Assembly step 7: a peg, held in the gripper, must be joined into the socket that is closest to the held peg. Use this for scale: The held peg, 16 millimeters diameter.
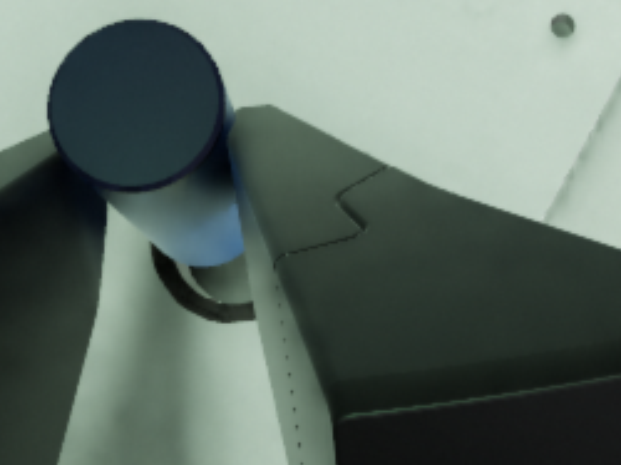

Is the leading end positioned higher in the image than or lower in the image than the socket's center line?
Higher
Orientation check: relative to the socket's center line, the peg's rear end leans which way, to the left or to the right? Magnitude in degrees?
6° right
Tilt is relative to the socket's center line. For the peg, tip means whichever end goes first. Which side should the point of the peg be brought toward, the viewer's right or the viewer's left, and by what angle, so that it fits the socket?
The viewer's right, 6°
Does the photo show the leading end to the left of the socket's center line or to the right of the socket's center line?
Left
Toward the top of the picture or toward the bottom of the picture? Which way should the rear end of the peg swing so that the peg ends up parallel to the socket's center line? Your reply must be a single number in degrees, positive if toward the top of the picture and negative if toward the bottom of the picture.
-3
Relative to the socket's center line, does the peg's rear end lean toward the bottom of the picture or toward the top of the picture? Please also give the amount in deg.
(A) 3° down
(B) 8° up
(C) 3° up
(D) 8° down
C
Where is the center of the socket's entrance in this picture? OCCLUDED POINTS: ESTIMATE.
[234, 239]
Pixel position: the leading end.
[204, 206]
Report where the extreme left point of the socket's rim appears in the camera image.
[170, 241]
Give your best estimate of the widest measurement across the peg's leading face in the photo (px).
123
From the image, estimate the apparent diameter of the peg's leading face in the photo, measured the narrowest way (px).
119
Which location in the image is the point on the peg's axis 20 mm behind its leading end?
[182, 173]
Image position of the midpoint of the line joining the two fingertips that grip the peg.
[183, 144]
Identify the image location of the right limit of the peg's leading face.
[265, 205]
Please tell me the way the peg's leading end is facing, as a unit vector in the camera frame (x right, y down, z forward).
[0.13, 0.39, 0.91]
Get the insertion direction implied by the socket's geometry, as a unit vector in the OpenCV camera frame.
[0.23, 0.33, 0.91]
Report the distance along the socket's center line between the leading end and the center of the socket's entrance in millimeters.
Hard to tell when looking along the axis: roughly 0 to 15 mm. A side view would settle it.
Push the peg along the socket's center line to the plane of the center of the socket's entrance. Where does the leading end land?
[211, 210]
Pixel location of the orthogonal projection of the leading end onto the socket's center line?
[227, 236]
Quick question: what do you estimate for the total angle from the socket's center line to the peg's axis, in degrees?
6
